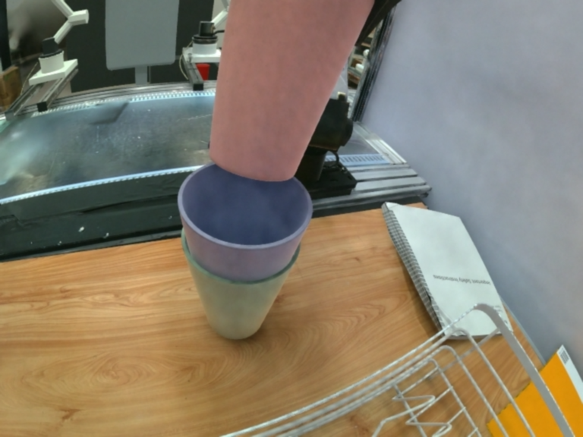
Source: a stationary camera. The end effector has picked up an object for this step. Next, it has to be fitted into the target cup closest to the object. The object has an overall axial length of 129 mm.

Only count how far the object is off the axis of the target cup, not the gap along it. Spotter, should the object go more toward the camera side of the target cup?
Yes
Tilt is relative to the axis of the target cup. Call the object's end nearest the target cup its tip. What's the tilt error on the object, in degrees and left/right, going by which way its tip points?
7° left
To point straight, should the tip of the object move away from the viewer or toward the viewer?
away
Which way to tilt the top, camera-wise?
Toward the camera.
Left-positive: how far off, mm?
-1.2 mm
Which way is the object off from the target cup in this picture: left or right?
right
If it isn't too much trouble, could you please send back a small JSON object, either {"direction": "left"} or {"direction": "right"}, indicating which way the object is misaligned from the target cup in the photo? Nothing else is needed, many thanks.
{"direction": "right"}
